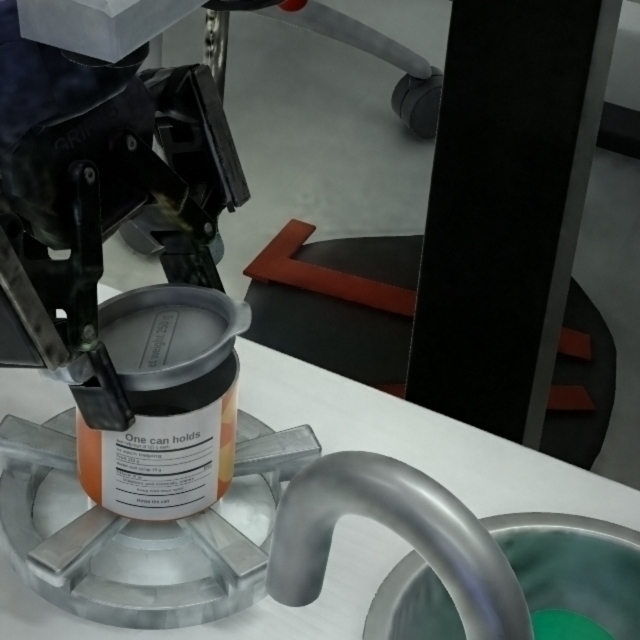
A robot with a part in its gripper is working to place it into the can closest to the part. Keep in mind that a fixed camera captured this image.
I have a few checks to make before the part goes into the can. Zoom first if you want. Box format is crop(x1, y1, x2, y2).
crop(10, 250, 310, 550)
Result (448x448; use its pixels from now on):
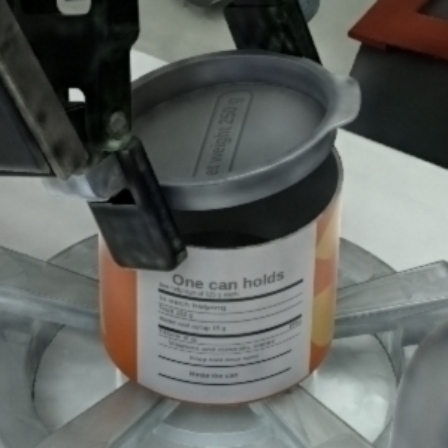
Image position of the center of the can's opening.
(221, 171)
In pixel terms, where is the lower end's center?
(222, 144)
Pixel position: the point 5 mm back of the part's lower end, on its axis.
(219, 128)
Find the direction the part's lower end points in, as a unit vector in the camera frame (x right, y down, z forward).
[0.13, 0.85, 0.52]
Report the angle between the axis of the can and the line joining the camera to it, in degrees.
51°
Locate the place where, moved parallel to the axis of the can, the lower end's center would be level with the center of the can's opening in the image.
(222, 168)
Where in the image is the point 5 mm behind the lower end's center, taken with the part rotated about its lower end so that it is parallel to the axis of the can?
(223, 129)
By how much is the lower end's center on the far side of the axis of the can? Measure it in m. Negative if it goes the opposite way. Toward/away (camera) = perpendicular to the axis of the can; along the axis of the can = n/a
0.0009
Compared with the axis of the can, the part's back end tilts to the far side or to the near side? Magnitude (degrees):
Far side, 7°
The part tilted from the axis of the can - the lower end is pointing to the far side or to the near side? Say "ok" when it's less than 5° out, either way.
Near side
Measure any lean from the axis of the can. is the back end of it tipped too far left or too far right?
left
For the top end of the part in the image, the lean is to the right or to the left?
left
